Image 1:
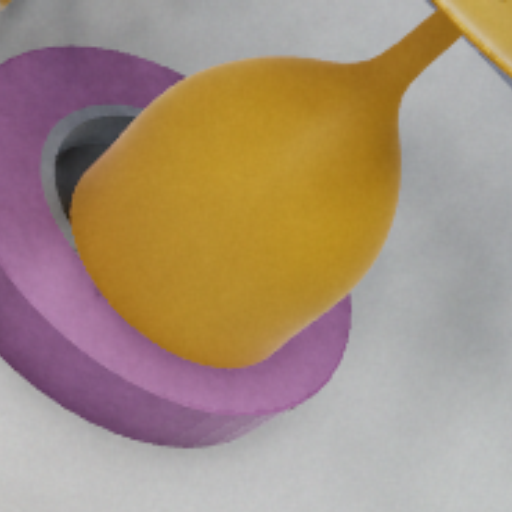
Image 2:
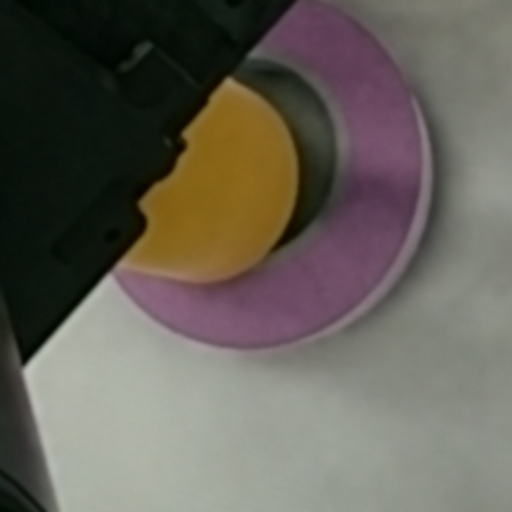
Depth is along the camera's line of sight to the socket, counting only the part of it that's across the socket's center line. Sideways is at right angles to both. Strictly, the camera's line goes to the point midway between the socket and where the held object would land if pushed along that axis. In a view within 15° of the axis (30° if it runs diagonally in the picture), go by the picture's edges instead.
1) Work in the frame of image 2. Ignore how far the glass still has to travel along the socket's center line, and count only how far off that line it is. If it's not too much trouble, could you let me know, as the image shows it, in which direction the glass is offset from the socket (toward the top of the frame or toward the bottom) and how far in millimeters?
Toward the bottom of the frame, 15.1 mm
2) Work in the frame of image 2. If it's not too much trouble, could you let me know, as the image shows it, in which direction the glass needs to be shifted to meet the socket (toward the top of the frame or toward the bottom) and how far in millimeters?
Toward the top of the frame, 15.1 mm
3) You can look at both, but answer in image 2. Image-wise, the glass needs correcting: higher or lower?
Higher
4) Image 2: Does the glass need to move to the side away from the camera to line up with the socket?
No
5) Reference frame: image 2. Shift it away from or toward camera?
Toward
